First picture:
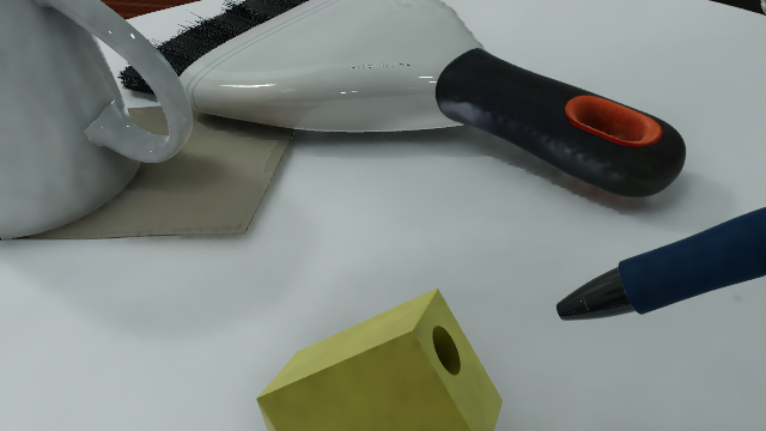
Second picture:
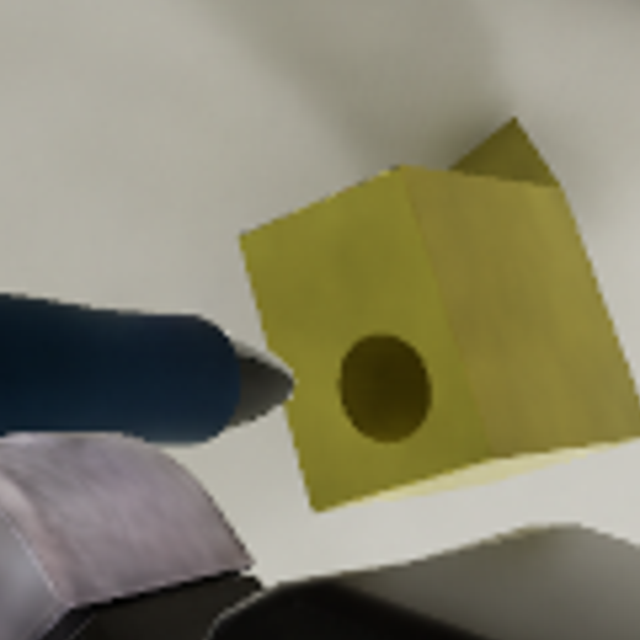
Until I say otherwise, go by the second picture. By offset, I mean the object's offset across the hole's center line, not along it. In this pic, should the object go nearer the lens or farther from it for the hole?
Farther
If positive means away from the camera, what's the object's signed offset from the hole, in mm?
-5.9 mm
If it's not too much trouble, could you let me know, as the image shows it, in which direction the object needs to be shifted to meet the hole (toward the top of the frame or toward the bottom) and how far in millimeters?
Toward the bottom of the frame, 1.1 mm
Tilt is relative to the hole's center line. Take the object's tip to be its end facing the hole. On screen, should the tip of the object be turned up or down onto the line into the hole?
up
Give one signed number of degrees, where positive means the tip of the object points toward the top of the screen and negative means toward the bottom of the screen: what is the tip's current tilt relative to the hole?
-3
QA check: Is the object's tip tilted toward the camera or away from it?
The tip is tilted 3° away from the camera.
